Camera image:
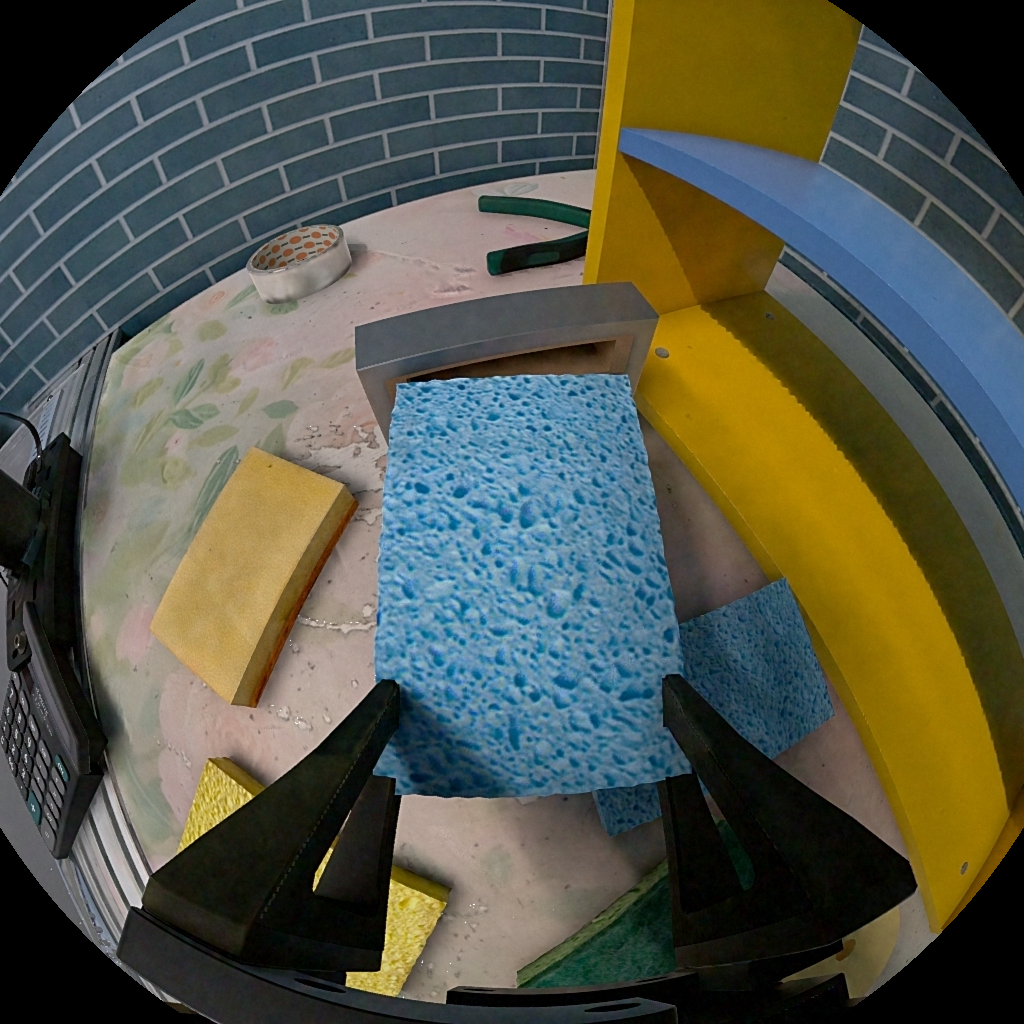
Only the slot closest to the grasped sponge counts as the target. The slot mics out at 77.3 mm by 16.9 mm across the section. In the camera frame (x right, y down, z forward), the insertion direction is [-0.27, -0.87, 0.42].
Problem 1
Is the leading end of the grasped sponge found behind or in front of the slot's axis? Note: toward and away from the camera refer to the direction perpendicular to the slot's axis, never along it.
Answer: in front
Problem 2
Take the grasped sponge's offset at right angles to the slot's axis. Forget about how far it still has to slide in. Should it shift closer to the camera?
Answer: No
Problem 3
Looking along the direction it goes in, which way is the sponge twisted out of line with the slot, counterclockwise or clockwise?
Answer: It's twisted 1.7° counterclockwise out of line.
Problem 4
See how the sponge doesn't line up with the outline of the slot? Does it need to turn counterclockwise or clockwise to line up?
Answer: clockwise
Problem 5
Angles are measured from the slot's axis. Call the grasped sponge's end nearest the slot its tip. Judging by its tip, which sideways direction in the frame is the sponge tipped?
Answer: Right
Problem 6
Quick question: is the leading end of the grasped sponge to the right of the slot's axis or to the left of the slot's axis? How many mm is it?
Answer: left, 3.4 mm
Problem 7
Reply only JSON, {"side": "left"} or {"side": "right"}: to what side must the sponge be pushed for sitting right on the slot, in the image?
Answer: {"side": "right"}
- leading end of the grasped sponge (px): (512, 389)
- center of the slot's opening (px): (516, 371)
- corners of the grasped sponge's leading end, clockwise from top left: (395, 383), (627, 371), (619, 401), (406, 412)
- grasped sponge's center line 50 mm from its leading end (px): (521, 528)
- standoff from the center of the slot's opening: 11.7 mm
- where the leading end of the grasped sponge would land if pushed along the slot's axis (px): (503, 366)
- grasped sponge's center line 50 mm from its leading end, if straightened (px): (561, 520)
